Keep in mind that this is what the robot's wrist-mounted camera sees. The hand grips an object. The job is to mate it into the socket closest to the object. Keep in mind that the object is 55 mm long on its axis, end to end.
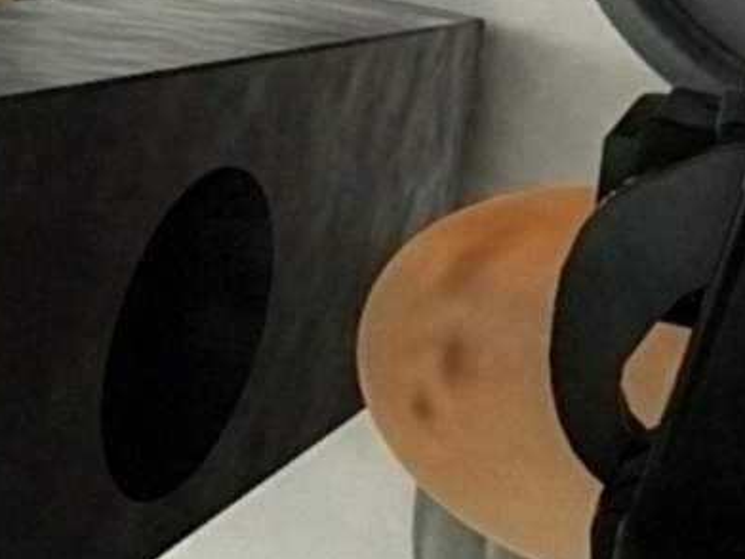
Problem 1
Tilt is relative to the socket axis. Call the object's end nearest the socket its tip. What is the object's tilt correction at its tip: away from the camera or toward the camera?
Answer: The tip needs 6° away from the camera.

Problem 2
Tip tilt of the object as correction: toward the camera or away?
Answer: As correction, the tip should be tilted 6° away from the camera.

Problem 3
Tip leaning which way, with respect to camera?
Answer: Toward the camera.

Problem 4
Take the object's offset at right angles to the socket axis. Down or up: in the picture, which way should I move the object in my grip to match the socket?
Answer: down

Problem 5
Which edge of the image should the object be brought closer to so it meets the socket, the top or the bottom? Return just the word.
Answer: bottom

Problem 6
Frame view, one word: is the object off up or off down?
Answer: up
